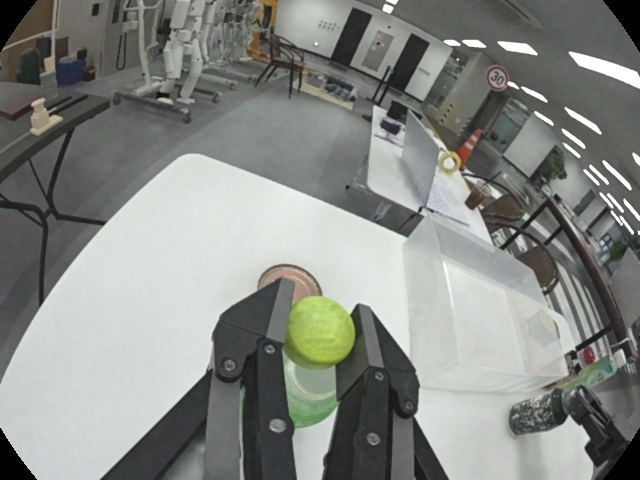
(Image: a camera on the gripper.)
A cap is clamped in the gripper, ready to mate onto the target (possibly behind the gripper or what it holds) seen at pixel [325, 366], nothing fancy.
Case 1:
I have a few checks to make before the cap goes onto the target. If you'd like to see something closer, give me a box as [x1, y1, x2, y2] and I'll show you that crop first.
[200, 280, 350, 430]
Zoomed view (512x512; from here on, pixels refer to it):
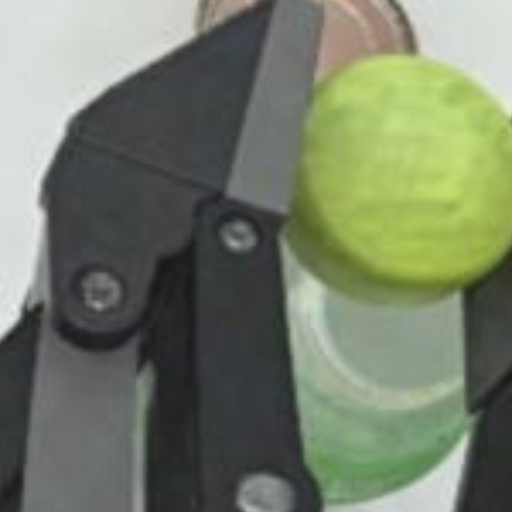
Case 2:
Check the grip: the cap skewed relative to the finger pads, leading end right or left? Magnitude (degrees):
1 deg right
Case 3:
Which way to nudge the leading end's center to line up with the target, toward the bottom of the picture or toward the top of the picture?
down
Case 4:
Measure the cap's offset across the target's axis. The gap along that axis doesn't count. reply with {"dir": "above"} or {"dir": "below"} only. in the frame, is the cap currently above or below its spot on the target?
{"dir": "above"}
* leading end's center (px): (388, 192)
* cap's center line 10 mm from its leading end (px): (414, 166)
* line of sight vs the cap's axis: 26 deg
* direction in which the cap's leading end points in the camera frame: [-0.33, 0.62, 0.71]
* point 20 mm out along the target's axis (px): (486, 255)
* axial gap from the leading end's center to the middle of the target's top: 18 mm
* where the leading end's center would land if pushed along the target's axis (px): (347, 234)
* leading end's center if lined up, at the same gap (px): (480, 259)
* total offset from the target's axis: 15 mm
